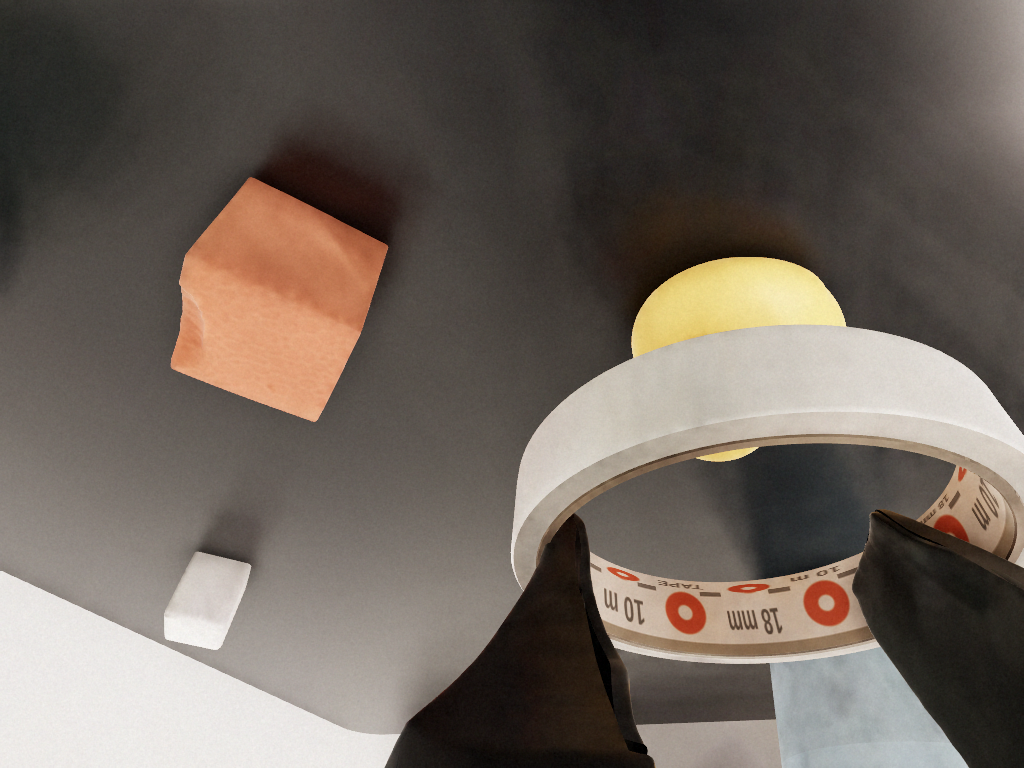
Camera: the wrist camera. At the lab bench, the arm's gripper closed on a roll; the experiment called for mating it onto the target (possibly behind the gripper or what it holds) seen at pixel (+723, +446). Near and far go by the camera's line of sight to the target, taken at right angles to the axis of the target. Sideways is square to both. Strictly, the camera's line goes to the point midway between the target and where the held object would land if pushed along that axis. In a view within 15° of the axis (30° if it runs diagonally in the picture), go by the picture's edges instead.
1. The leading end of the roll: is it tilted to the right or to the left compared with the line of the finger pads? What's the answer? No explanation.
Right
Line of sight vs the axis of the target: 53°
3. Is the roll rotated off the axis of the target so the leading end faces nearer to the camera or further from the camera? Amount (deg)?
1° further
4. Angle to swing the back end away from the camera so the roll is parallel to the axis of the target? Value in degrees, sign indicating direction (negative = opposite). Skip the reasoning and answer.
1
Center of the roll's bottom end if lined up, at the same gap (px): [733, 483]
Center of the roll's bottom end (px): [735, 493]
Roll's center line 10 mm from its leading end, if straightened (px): [746, 537]
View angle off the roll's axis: 57°
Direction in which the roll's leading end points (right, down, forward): [0.08, -0.70, 0.71]
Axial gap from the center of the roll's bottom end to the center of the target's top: 9.3 mm
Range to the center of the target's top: 12.7 cm
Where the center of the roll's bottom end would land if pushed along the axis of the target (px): [726, 456]
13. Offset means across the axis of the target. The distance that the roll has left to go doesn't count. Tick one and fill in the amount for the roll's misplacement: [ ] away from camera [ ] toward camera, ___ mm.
Away from camera, 3.7 mm
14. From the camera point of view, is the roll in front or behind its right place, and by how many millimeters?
Behind, 3.7 mm
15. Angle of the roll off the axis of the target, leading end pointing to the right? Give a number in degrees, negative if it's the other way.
0
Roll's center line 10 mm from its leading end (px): [746, 537]
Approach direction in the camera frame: [0.06, -0.71, 0.70]
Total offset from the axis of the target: 3.7 mm
